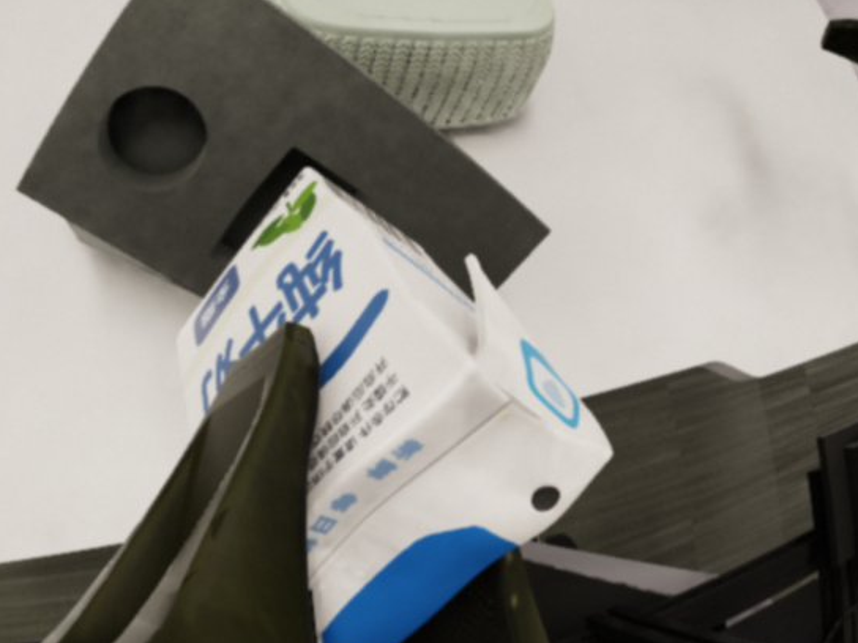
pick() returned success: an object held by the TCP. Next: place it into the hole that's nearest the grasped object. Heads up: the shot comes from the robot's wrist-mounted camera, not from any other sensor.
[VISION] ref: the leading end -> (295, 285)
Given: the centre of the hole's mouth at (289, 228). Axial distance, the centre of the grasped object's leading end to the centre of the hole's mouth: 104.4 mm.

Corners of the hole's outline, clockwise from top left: (291, 142), (374, 201), (288, 304), (206, 255)
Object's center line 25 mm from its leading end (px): (311, 323)
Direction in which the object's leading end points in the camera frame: [-0.22, -0.50, 0.84]
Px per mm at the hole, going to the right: 2.2
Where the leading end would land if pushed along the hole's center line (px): (273, 177)
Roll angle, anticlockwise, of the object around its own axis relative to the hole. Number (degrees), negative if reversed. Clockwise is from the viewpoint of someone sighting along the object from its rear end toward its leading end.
-1
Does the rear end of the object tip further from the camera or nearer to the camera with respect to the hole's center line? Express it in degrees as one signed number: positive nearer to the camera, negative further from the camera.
3
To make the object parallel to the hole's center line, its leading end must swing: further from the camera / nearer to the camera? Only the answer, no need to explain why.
Nearer
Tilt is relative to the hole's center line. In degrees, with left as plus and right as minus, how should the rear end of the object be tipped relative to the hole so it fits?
+5°
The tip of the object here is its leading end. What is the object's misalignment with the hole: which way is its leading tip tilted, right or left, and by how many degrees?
Left, 5 degrees
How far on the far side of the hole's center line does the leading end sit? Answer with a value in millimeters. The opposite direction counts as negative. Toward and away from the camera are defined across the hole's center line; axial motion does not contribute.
-26
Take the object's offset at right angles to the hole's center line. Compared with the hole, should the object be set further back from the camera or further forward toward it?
Further back
